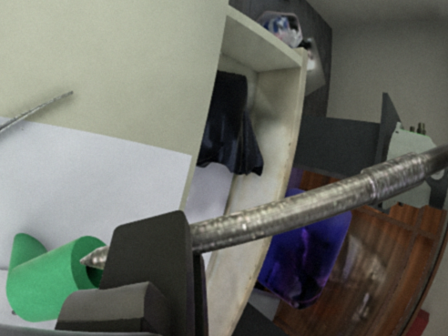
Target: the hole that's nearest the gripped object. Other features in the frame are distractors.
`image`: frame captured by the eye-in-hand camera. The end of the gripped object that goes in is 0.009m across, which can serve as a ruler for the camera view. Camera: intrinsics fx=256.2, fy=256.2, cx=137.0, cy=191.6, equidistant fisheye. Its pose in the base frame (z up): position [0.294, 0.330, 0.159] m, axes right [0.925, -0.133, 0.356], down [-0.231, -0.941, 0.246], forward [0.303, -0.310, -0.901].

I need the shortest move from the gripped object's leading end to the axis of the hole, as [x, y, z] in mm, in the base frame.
[7.8, -8.6, -4.1]

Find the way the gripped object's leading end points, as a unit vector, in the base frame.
[-0.81, -0.22, -0.54]

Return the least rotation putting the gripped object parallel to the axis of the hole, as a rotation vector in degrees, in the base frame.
[-6, -2, 10]

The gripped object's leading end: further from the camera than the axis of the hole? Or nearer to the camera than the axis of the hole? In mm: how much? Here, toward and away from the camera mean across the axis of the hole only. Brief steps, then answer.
Leading end at (80, 262), hole at (98, 271)
Gap along the axis ≈ 2.7 mm
Pushed straight in, it lands at (75, 264)
Its miss has a component of 19.1 px nearer to the camera
Scale that way ≈ 1.74 px/mm
Offset = 19.1 / 1.74 = 11.0 mm
So: Nearer, 11.0 mm

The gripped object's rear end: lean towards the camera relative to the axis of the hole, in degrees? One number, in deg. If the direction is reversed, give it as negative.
-7

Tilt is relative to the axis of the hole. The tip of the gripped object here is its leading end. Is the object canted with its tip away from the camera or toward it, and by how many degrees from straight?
Tip toward the camera, 7°

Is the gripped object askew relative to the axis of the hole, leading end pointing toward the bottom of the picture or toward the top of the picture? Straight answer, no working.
Up

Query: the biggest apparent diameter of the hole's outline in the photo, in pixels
37 px

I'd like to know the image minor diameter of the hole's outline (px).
23 px

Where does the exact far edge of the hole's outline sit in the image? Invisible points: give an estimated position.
(108, 267)

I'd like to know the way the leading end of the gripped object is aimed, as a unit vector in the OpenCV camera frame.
[-0.92, 0.26, 0.31]

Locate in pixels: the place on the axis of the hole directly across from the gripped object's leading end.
(104, 269)

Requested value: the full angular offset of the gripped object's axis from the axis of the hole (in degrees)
12°
